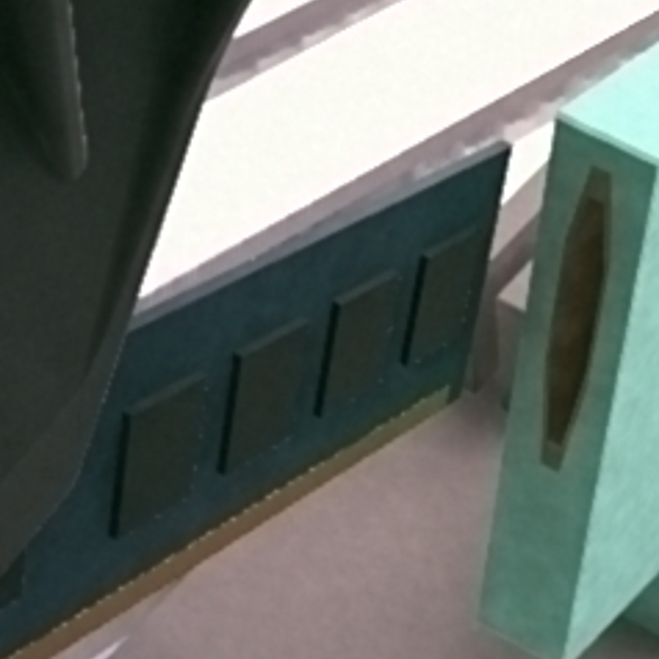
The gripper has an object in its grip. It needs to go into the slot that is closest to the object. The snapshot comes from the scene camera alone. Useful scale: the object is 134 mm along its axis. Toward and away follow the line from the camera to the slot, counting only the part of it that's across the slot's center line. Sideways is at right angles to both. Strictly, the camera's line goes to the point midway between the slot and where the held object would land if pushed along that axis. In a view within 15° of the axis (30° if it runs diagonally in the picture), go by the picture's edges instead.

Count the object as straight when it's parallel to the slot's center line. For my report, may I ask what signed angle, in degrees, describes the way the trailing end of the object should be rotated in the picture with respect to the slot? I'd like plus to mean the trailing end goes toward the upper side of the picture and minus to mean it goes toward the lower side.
-4°

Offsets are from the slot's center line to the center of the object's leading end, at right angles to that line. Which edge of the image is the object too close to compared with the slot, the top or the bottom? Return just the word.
top

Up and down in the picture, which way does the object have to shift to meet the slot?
Down

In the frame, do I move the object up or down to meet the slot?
down

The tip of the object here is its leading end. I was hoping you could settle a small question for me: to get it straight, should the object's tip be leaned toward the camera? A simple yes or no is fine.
Yes

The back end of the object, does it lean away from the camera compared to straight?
No

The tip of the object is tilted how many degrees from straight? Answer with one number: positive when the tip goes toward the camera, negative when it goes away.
-5°

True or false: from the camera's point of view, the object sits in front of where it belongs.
False

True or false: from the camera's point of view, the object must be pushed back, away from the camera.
False
